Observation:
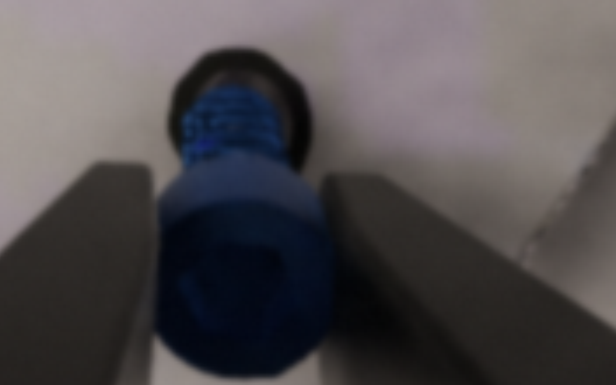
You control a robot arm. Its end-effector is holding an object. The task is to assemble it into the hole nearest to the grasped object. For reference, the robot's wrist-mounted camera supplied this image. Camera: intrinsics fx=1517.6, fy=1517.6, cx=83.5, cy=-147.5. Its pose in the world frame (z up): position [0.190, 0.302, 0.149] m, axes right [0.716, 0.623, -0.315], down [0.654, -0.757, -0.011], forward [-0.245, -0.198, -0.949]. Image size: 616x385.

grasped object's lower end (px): [232, 130]
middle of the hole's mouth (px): [239, 124]
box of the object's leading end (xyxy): [182, 83, 282, 177]
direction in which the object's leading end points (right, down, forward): [0.07, -0.20, 0.98]
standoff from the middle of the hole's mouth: 2 mm
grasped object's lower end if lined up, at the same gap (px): [233, 128]
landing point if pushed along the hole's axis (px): [237, 126]
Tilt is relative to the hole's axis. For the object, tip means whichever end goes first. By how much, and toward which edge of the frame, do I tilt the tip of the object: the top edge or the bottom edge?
12° toward the bottom edge
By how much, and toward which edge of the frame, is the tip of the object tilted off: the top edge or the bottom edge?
12° toward the top edge
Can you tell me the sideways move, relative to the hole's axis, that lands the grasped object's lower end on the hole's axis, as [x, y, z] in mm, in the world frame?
[-0.1, 0.2, 0.0]
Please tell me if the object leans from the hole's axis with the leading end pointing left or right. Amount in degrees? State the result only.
left, 14°
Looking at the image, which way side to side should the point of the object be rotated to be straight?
Right
